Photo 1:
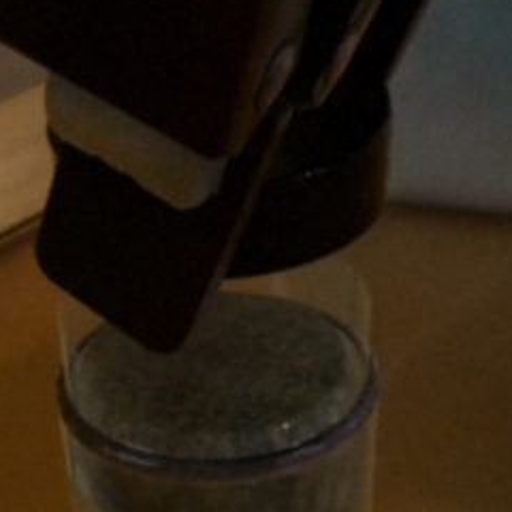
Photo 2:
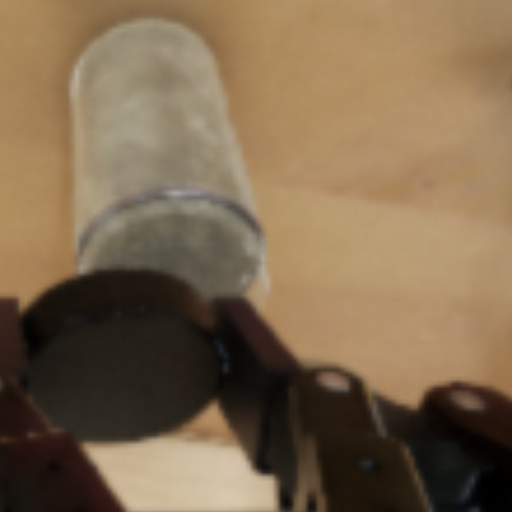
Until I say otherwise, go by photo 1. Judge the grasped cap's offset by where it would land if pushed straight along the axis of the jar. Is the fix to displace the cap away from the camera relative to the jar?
No
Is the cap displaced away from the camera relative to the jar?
Yes
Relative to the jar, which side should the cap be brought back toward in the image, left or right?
Left
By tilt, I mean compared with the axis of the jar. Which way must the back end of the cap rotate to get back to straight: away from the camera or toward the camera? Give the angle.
Away from the camera, 6°
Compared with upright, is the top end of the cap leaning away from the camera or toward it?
toward
